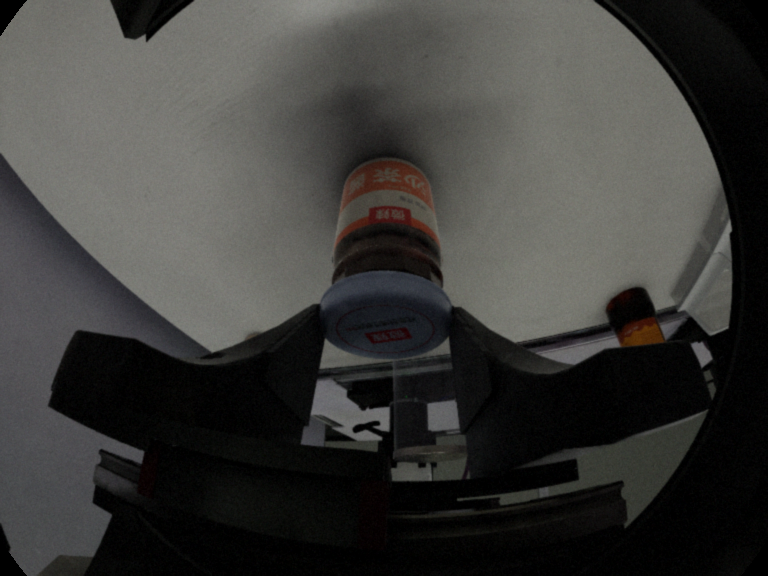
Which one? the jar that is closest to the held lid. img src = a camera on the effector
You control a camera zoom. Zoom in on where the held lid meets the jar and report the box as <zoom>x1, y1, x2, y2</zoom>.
<zoom>250, 190, 470, 410</zoom>
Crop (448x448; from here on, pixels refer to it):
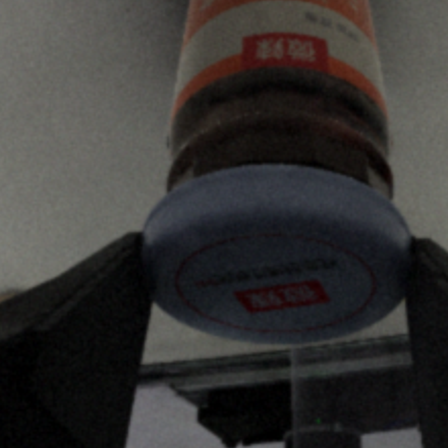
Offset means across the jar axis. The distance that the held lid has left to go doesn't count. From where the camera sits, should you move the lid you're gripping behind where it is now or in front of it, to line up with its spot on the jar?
Behind
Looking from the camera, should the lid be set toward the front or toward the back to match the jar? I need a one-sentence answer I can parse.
It should be set toward the back.
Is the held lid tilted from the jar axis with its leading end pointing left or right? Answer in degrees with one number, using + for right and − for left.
+1
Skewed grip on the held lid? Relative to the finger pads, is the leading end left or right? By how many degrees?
0°
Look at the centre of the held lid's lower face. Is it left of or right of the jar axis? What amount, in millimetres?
left, 0.8 mm
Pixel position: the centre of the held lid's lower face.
(276, 249)
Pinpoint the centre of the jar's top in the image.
(279, 231)
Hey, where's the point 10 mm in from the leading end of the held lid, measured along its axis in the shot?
(275, 286)
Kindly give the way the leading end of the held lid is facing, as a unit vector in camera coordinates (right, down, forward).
[0.02, -0.80, 0.60]
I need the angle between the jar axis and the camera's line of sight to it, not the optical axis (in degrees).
56°
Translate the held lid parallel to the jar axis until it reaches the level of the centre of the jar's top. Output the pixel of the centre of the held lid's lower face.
(276, 217)
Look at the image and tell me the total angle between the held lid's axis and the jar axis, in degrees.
1°
